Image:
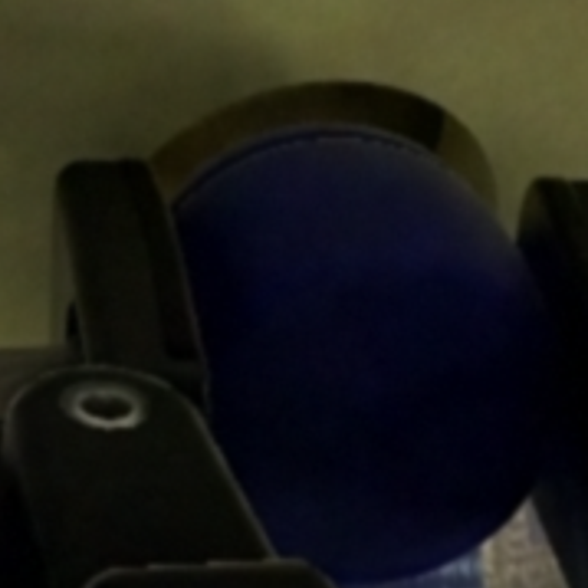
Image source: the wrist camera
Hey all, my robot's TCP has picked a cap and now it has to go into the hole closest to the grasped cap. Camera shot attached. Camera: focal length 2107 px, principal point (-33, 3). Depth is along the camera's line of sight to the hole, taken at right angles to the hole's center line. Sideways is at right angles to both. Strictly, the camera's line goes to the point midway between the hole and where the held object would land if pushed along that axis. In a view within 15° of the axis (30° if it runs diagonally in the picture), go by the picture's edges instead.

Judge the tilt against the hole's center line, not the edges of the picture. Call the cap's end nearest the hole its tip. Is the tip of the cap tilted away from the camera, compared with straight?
Yes
